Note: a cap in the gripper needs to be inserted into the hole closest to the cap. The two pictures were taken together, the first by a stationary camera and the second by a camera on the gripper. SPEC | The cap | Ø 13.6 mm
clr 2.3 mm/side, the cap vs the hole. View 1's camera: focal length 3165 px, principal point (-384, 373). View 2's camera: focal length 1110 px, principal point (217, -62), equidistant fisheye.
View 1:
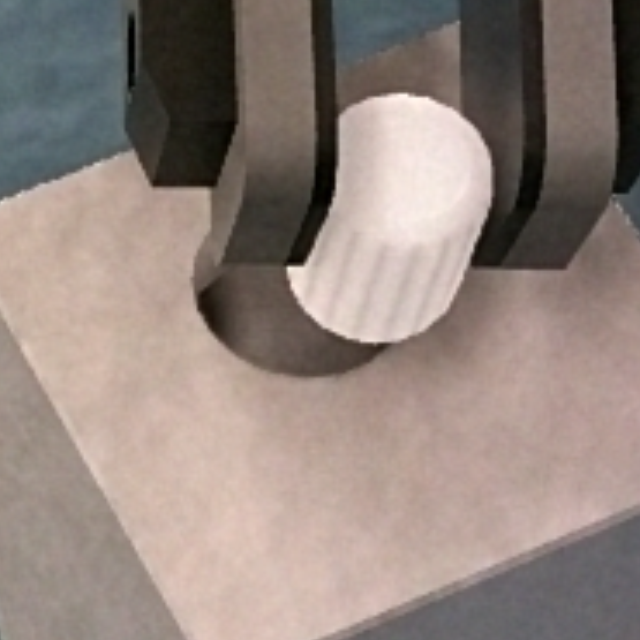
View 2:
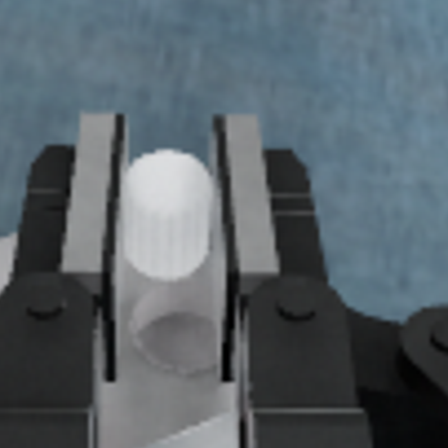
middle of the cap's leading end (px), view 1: (369, 273)
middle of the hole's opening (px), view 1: (301, 284)
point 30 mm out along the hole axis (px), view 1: (351, 82)
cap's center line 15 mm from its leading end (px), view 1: (399, 185)
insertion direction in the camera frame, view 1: [0.06, 0.50, 0.87]
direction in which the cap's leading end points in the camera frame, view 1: [0.06, 0.42, 0.90]
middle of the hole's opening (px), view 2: (184, 325)
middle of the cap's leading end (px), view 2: (165, 251)
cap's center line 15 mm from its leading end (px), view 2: (167, 191)
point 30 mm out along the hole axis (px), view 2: (190, 226)
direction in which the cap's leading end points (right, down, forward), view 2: [-0.05, 0.82, 0.57]
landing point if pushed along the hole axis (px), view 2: (164, 291)
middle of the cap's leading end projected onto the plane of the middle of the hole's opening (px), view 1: (346, 354)
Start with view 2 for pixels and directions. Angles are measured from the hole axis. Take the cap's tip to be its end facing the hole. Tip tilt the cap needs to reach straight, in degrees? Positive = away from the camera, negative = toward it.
+5°
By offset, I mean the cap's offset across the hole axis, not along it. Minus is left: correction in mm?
4 mm
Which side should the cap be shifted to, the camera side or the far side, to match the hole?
The camera side, 7 mm.
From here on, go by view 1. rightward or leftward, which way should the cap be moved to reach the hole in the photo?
leftward
